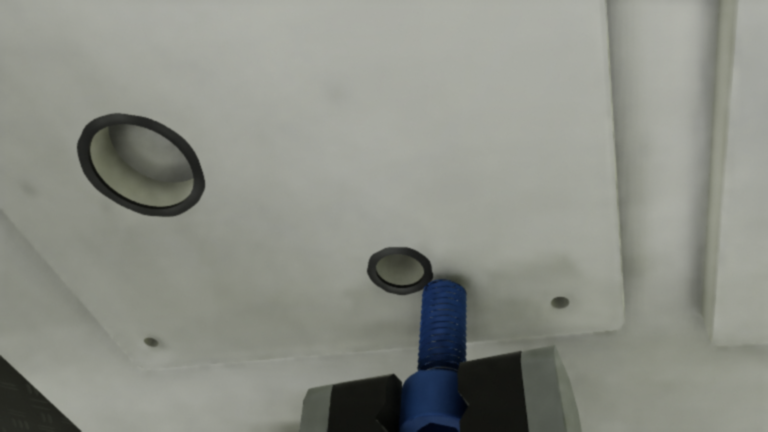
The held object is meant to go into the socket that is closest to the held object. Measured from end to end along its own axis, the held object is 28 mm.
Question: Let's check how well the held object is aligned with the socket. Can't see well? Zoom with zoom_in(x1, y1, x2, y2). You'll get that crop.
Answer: zoom_in(320, 190, 560, 430)
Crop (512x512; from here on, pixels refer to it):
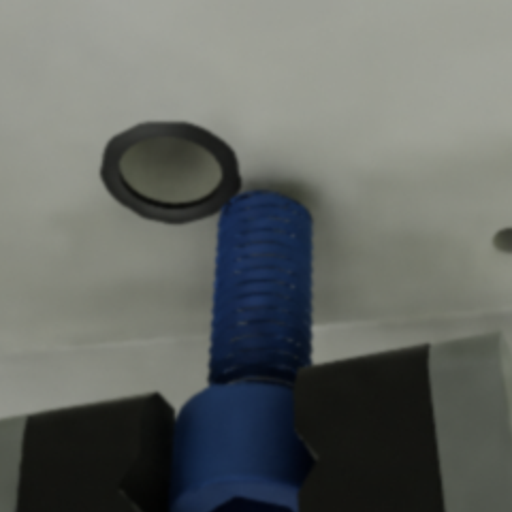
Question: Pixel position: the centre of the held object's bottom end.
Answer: (265, 217)
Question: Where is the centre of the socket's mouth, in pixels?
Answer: (170, 173)
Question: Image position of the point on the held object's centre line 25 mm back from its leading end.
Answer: (256, 484)
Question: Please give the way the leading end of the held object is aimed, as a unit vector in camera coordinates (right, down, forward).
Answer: [0.10, -0.70, 0.70]
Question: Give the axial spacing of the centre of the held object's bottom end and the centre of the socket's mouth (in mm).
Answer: 2.4 mm
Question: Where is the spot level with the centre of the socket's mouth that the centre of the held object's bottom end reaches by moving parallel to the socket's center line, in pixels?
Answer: (266, 196)
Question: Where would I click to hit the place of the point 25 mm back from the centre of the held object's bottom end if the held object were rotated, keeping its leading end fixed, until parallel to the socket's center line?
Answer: (252, 472)
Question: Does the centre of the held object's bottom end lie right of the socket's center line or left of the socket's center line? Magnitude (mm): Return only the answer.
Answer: Right, 8.6 mm
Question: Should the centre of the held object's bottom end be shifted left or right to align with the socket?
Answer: Left
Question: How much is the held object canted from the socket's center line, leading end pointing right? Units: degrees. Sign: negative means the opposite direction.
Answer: -1.0
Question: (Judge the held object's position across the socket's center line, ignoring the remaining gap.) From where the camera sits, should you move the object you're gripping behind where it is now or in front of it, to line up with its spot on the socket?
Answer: In front
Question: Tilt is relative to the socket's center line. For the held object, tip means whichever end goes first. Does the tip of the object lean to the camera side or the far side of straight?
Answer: It leans to the camera side, by 3.6°.
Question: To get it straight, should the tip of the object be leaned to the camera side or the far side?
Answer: Lean it 3.6° to the far side.
